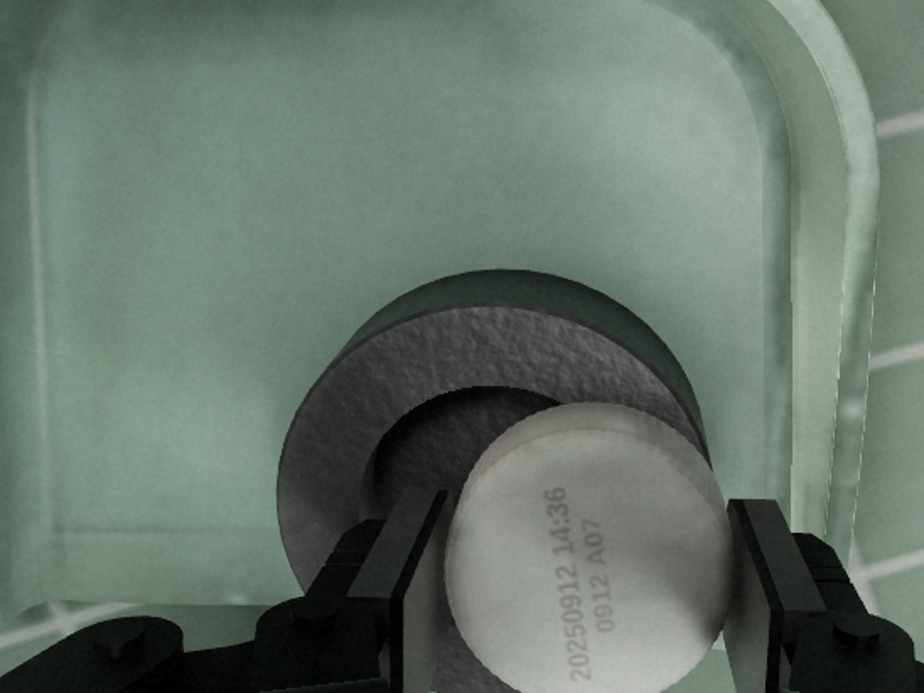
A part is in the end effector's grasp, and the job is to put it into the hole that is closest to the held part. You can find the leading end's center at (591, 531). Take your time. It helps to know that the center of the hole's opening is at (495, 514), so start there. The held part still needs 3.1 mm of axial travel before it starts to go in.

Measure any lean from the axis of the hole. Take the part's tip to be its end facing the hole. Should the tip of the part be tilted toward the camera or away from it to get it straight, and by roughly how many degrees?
Toward the camera, 6°

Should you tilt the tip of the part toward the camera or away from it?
toward
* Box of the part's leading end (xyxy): [456, 400, 727, 658]
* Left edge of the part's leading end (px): (457, 512)
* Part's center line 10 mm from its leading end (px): (590, 560)
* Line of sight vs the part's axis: 23 deg
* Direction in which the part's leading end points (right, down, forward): [0.01, -0.15, 0.99]
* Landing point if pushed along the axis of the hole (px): (592, 521)
